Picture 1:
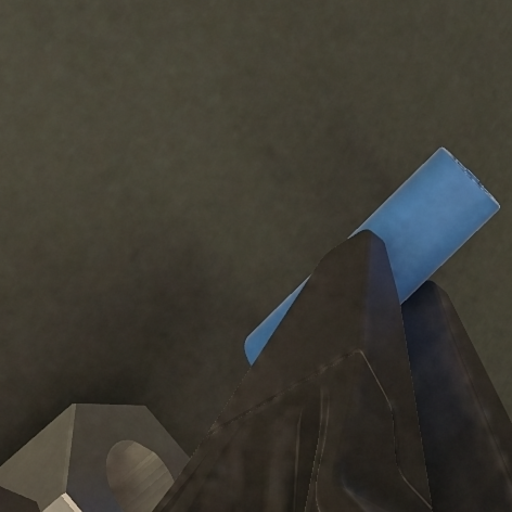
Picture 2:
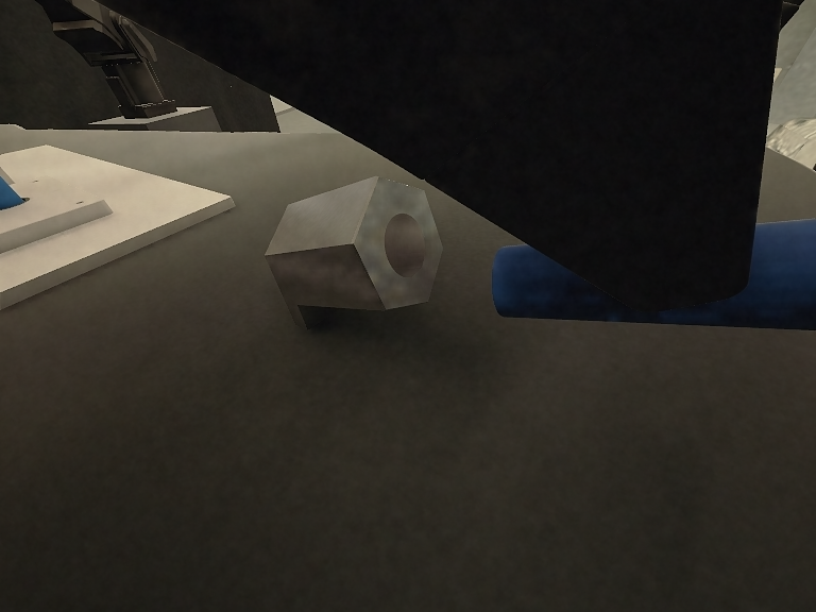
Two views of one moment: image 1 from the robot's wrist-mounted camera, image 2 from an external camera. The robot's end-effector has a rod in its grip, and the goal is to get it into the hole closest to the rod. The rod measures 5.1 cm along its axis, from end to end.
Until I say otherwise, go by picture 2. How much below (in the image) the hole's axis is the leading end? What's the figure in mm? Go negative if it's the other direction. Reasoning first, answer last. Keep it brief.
Leading end at (498, 282), hole at (406, 246)
Gap along the axis ≈ 25.0 mm
Pushed straight in, it lands at (405, 283)
Its miss has a component of 37.0 px down in the image
Scale that way ≈ 3.87 px/mm
Offset = 37.0 / 3.87 = 9.6 mm
Answer: 9.6
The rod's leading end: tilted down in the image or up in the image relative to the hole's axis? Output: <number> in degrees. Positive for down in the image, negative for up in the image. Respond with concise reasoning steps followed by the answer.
Leading end at (498, 282)
30 mm back along its center line: (694, 278)
If it were straight, that would be at (696, 280)
The difference has a component of 1.1 px up in the image
At about 6.73 px/mm, that's 1.1 / 6.73 = 0.2 mm
Its rear end leans asin(0.2 / 30) = 0° that way
Answer: 0
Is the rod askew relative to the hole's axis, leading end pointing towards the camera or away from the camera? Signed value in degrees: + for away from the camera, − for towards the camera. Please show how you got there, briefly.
If it were straight, the rod would be seen about 68° from end-on
It's seen about 71° from end-on
Its rear end leans 71 - 68 = 3° away from the camera, so its leading end points towards the camera
Answer: -3
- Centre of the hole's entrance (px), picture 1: (144, 484)
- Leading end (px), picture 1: (270, 372)
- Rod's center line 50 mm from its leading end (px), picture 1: (469, 177)
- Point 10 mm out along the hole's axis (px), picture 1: (188, 447)
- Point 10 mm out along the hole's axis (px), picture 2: (438, 242)
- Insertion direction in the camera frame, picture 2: [-0.78, -0.04, 0.63]
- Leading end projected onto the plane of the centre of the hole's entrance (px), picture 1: (167, 460)
